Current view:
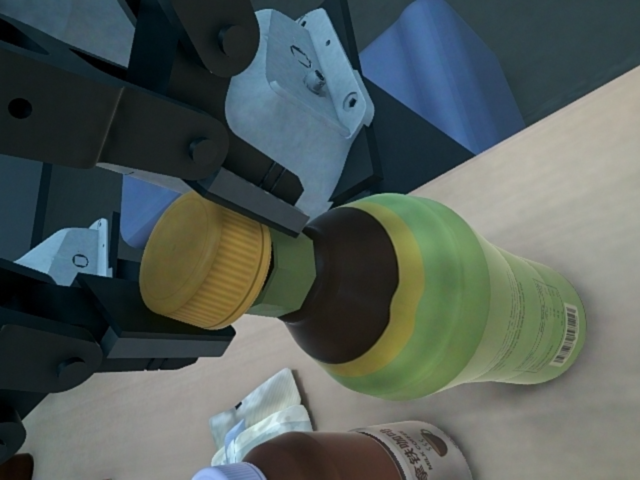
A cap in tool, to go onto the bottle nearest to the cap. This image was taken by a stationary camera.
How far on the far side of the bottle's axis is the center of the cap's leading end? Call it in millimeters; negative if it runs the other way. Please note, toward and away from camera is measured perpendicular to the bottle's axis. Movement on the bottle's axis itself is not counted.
-2
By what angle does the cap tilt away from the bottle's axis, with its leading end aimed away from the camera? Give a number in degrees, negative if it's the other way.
2.8
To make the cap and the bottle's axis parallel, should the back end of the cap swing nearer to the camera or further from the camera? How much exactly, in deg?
further, 2.8°
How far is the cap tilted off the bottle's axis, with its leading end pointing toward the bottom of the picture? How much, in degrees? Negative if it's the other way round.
7.9
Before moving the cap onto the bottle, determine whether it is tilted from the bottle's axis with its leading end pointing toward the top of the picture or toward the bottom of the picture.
down
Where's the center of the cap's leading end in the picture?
(229, 268)
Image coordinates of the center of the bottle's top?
(247, 263)
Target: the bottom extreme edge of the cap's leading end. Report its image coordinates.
(208, 329)
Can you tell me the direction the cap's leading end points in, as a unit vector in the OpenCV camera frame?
[0.64, 0.34, 0.69]
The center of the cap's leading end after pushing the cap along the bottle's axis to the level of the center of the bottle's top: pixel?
(249, 272)
